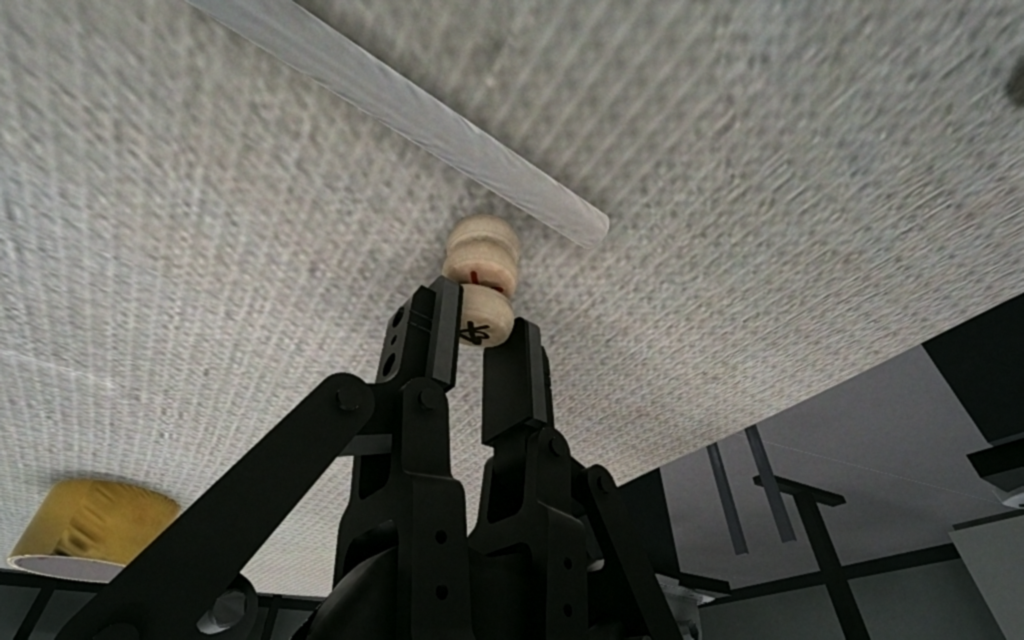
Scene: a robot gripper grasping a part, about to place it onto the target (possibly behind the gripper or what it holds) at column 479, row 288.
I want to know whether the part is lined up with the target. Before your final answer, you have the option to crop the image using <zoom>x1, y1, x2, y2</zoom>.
<zoom>410, 250, 530, 370</zoom>
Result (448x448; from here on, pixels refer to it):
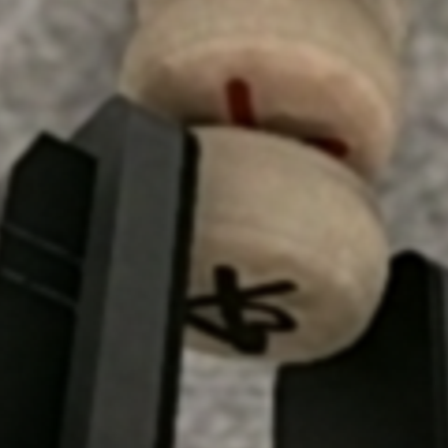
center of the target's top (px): (259, 144)
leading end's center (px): (253, 194)
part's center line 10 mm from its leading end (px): (232, 294)
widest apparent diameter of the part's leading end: 271 px
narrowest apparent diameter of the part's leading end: 135 px
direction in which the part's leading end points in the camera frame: [0.14, -0.87, 0.48]
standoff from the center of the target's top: 3 mm
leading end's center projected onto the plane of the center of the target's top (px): (255, 167)
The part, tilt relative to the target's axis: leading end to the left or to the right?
right
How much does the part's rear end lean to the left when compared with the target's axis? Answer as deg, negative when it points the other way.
7
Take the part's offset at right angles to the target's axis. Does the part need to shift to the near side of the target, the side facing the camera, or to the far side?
near
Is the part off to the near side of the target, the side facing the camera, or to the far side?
far
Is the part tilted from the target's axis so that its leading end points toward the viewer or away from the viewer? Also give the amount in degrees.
11° toward
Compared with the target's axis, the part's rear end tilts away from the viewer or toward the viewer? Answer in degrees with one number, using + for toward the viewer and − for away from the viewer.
-11
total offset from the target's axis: 3 mm
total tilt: 13°
